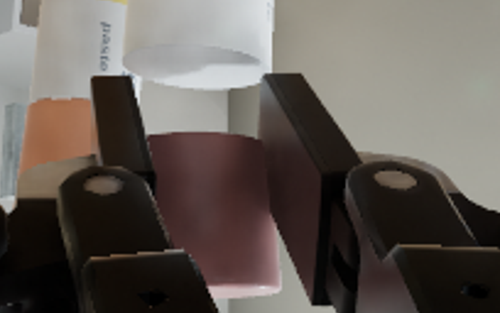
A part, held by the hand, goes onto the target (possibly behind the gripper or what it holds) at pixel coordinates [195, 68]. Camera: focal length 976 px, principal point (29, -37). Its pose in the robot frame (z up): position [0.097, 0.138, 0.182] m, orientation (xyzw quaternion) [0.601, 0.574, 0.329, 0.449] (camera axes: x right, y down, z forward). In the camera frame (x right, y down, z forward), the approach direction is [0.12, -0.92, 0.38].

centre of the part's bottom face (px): (190, 149)
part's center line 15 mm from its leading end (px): (194, 235)
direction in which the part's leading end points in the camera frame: [0.02, -0.92, 0.39]
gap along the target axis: 1.43 cm
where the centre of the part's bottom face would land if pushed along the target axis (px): (195, 72)
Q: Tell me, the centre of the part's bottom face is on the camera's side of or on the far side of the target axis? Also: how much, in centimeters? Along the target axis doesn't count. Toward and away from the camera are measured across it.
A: far side, 0.26 cm
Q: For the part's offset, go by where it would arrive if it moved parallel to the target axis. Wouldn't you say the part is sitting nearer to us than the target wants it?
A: No
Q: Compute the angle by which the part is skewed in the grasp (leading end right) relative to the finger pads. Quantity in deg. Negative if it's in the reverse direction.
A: 2
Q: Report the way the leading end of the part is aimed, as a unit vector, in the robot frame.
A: [0.00, -0.10, -0.99]
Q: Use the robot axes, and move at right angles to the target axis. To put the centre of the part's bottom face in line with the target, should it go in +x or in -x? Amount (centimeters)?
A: -x, 0.26 cm
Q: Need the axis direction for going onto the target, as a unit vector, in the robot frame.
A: [0.00, 0.00, -1.00]
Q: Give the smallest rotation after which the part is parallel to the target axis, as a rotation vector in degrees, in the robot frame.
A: [6, 0, 0]
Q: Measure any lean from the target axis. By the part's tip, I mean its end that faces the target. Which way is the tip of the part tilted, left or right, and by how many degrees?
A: Left, 6 degrees
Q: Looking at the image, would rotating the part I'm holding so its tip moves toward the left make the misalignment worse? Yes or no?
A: Yes
